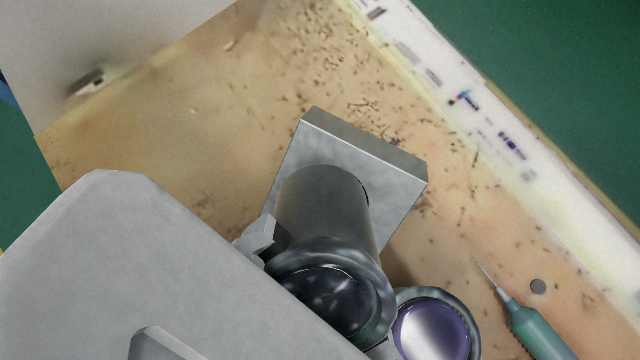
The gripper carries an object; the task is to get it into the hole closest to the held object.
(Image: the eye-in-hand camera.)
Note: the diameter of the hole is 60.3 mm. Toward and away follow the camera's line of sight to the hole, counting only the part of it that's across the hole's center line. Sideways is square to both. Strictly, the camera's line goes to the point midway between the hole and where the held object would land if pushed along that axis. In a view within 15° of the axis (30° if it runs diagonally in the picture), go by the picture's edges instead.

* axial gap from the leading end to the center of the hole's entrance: 17 mm
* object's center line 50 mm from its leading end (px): [321, 247]
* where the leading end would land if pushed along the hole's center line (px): [326, 190]
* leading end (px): [321, 202]

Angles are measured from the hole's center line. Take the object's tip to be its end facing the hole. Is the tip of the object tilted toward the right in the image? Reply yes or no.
no

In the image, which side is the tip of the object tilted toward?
Left

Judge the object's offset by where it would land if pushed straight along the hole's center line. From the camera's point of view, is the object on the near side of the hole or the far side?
The near side.

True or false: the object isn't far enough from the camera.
True
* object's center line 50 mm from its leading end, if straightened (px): [301, 245]
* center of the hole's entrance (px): [327, 202]
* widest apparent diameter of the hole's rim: 83 px
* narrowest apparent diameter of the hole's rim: 71 px
